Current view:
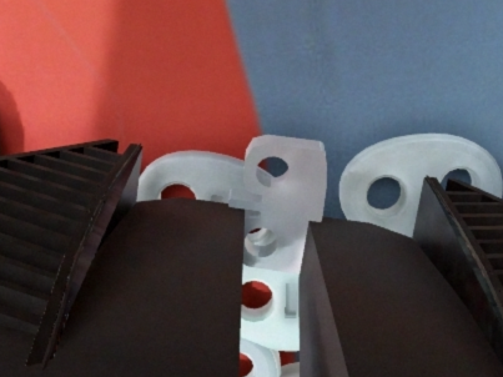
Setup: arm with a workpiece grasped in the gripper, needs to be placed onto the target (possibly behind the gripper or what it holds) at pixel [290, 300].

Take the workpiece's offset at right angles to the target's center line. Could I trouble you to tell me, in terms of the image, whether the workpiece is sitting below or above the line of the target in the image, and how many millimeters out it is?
Above, 15.2 mm
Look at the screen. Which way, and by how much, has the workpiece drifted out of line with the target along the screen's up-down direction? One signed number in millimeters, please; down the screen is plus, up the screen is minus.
-15.2 mm
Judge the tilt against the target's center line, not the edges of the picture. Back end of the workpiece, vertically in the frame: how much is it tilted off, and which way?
14.9°, down
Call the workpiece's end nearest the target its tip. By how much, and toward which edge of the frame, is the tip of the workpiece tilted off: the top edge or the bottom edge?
14.9° toward the top edge
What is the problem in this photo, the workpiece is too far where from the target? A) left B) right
A
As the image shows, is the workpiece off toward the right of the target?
No
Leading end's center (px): x=275, y=198
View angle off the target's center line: 17.0 deg
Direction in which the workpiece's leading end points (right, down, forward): [0.01, -0.34, 0.94]
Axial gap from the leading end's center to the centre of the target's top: 4.6 mm
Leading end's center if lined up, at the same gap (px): x=292, y=310
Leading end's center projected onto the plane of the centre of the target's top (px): x=275, y=192
